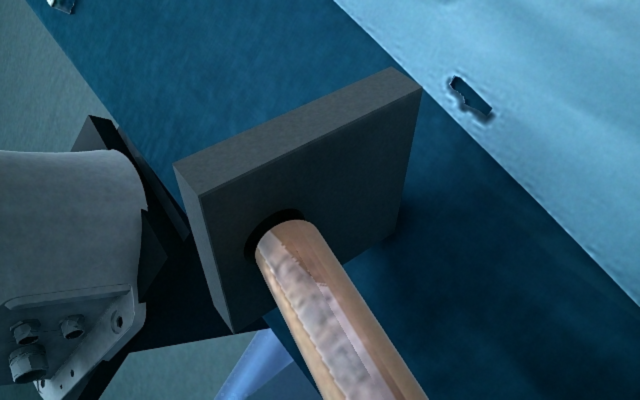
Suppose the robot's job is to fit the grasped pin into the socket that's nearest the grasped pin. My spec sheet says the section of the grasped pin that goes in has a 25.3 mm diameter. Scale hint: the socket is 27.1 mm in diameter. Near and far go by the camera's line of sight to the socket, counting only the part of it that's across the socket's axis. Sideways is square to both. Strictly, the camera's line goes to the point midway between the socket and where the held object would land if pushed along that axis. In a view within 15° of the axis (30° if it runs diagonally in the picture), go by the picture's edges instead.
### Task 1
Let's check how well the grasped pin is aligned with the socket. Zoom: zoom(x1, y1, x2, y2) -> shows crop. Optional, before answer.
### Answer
zoom(190, 100, 490, 400)
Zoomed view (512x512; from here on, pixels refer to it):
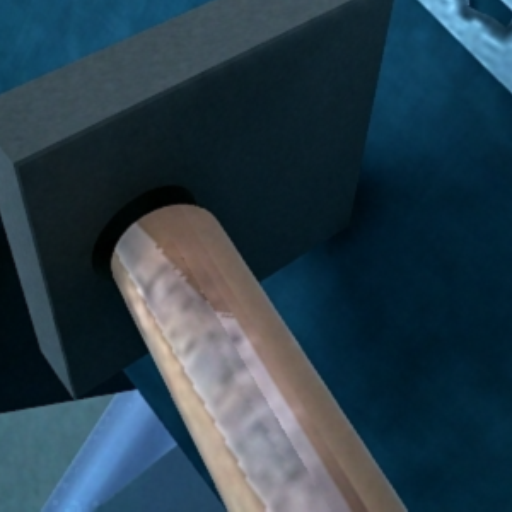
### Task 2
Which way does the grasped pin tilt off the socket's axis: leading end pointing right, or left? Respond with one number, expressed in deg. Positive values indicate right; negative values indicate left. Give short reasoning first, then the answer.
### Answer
Leading end at (162, 243)
50 mm back along its center line: (270, 432)
If it were straight, that would be at (315, 416)
The difference has a component of 43.2 px left
At about 5.57 px/mm, that's 43.2 / 5.57 = 7.8 mm
Its tail end leans asin(7.8 / 50) = 9° that way, so its leading end points right
=> +9
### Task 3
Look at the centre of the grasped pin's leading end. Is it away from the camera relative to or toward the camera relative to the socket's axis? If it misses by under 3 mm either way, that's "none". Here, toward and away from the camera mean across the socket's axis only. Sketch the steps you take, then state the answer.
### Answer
Leading end at (162, 243), socket at (145, 234)
Gap along the axis ≈ 3.5 mm
Pushed straight in, it lands at (153, 233)
Its miss has a component of 4.4 px away from the camera
Scale that way ≈ 2.45 px/mm
Offset = 4.4 / 2.45 = 1.8 mm
=> none
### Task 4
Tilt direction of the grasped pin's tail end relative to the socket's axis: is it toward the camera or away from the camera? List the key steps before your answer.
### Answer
If it were straight, the grasped pin would be seen about 59° from end-on
It's seen about 50° from end-on
Its tail end leans 59 - 50 = 9° toward the camera, so its leading end points away from the camera
=> toward
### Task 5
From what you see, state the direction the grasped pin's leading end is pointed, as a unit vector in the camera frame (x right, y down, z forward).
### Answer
[-0.43, -0.61, 0.67]
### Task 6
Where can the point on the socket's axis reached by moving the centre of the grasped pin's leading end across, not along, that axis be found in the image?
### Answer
(154, 245)
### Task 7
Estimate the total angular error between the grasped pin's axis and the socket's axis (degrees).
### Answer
13°
